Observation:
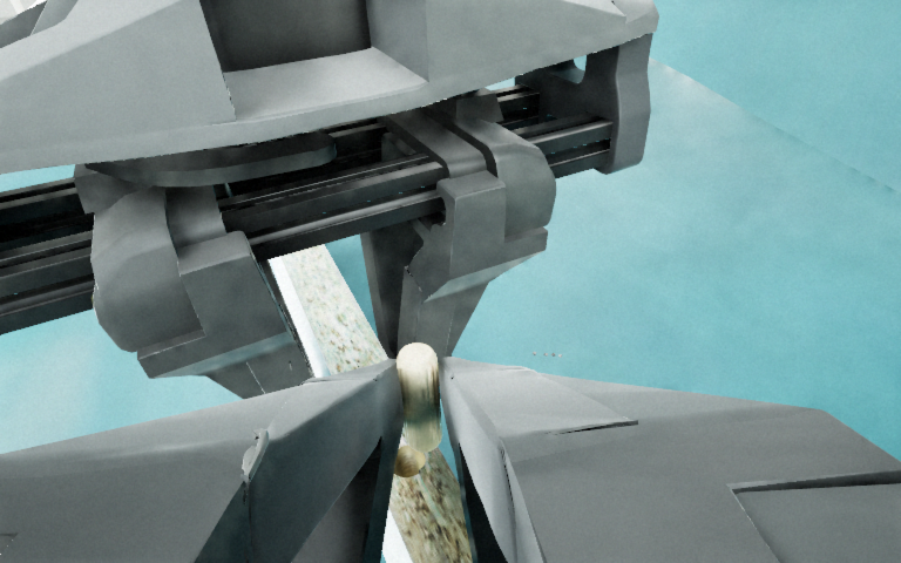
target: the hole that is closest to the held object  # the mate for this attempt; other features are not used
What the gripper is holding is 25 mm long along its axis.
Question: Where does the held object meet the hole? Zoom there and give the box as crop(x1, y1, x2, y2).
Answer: crop(350, 340, 550, 540)
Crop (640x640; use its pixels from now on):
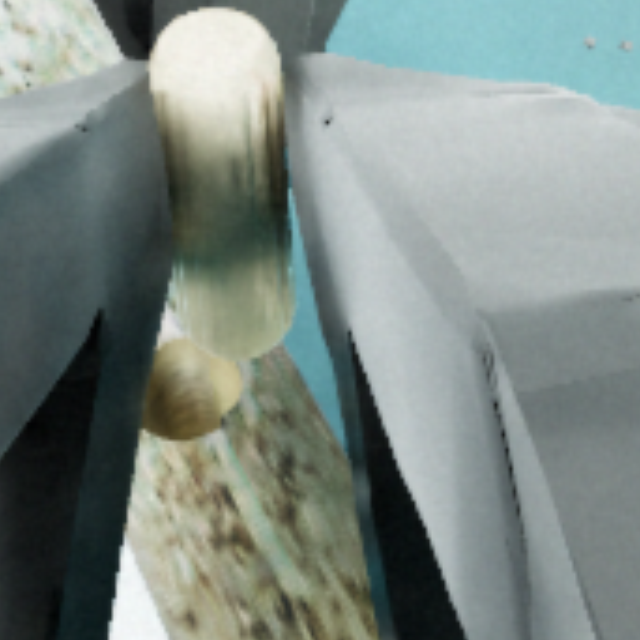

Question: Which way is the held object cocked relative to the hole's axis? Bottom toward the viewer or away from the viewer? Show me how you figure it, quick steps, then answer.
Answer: If it were straight, the held object would be seen about 36° from end-on
It's seen about 43° from end-on
Its rear end leans 43 - 36 = 7° away from the viewer, so its bottom points toward the viewer
Answer: toward
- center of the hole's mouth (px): [185, 387]
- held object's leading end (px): [238, 327]
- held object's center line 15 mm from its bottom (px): [223, 158]
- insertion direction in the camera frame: [0.03, 0.79, 0.61]
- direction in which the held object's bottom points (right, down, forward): [0.04, 0.85, 0.52]
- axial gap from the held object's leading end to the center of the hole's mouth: 7.0 mm
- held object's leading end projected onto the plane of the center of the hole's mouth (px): [244, 389]
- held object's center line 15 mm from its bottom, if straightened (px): [224, 177]
